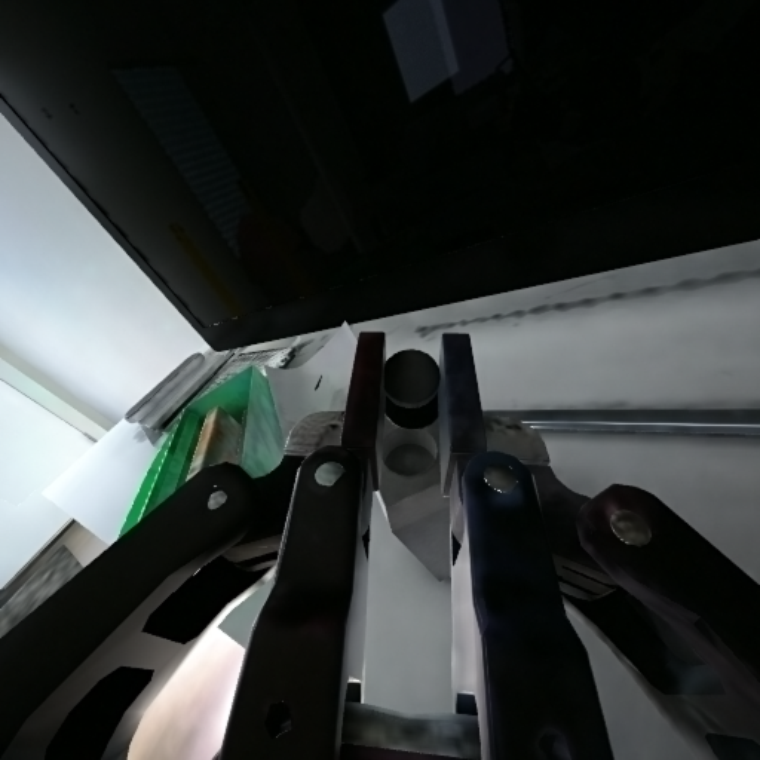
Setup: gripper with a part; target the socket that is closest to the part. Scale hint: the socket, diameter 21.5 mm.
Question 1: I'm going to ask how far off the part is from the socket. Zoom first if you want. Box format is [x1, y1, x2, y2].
[310, 300, 520, 510]
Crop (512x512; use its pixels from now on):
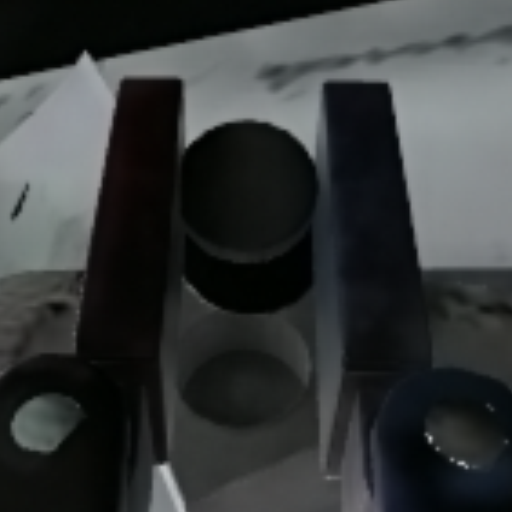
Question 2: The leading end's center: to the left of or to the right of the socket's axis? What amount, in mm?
Right, 2.7 mm
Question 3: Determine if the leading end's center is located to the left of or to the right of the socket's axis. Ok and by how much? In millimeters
Right, 2.7 mm
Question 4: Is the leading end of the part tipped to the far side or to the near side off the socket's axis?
Far side
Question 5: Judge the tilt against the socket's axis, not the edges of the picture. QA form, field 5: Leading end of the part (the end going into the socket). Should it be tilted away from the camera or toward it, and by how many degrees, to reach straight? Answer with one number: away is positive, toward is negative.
-19°
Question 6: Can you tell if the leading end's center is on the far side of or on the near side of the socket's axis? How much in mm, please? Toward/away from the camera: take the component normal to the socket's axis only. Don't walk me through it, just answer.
Far side, 2.7 mm
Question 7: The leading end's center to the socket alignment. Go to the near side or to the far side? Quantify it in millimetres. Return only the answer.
Near side, 2.7 mm
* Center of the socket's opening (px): (240, 363)
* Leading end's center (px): (250, 246)
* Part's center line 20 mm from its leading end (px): (245, 188)
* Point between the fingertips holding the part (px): (252, 143)
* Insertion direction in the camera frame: [0.11, 0.66, 0.74]
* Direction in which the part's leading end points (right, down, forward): [0.12, 0.39, 0.91]
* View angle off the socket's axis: 30°
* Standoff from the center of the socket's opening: 26.2 mm
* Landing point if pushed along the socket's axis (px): (256, 347)
